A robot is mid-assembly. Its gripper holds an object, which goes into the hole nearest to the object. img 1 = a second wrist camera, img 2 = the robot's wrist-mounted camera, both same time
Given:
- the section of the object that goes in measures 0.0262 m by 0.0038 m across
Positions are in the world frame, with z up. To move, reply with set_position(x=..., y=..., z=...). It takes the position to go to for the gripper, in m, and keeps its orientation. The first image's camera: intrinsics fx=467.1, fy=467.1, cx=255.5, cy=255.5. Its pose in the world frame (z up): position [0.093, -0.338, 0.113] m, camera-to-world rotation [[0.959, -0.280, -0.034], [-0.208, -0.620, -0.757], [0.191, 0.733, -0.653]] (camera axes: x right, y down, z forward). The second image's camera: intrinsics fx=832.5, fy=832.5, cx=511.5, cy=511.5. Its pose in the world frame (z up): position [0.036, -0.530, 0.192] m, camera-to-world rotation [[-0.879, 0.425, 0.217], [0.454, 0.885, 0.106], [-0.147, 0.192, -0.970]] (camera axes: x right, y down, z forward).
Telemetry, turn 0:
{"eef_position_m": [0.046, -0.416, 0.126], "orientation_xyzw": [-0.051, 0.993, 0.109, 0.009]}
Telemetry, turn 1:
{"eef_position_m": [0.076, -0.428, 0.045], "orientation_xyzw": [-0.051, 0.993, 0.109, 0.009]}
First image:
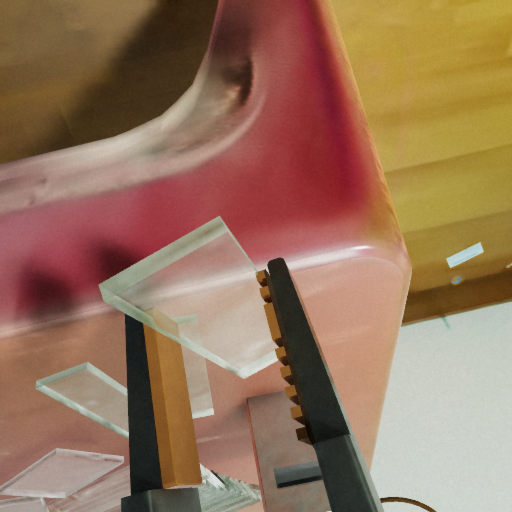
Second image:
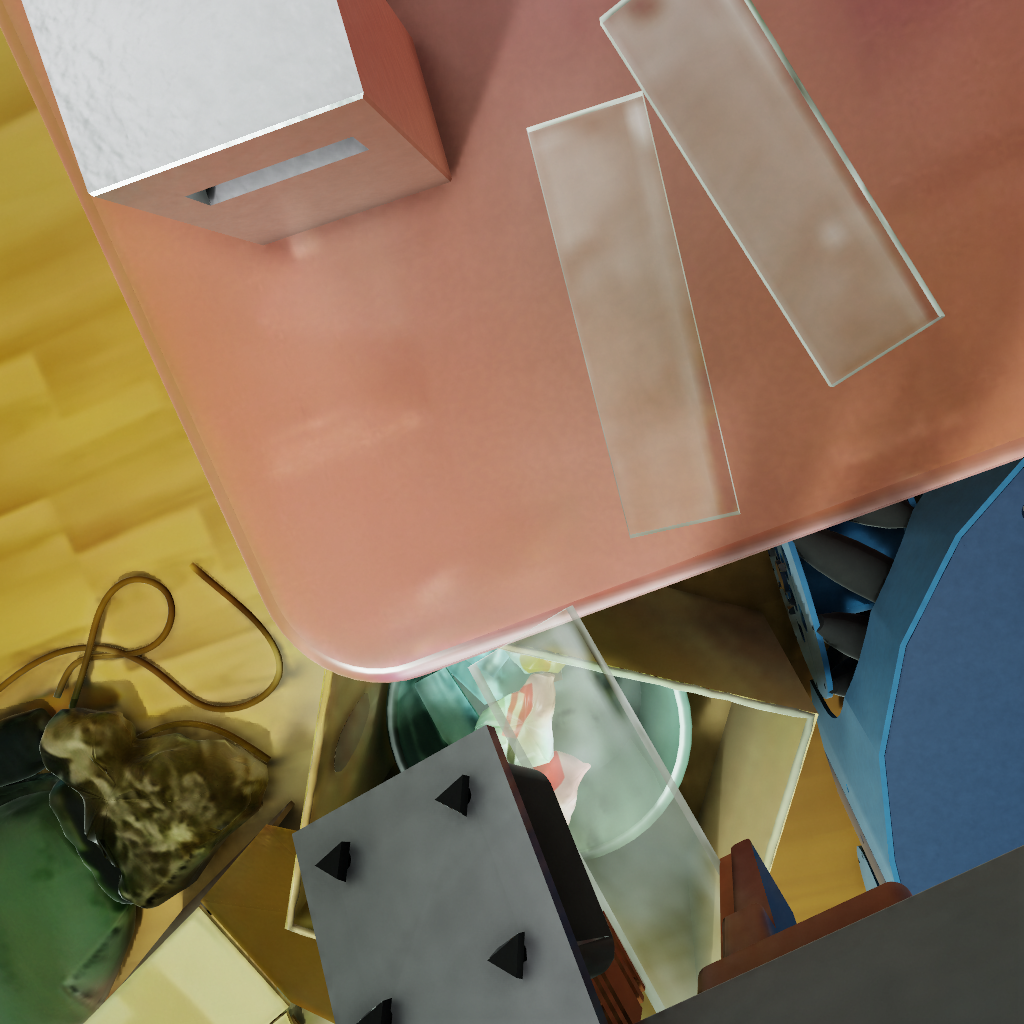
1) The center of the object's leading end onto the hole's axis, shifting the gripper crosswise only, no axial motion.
set_position(x=0.091, y=-0.431, z=0.059)
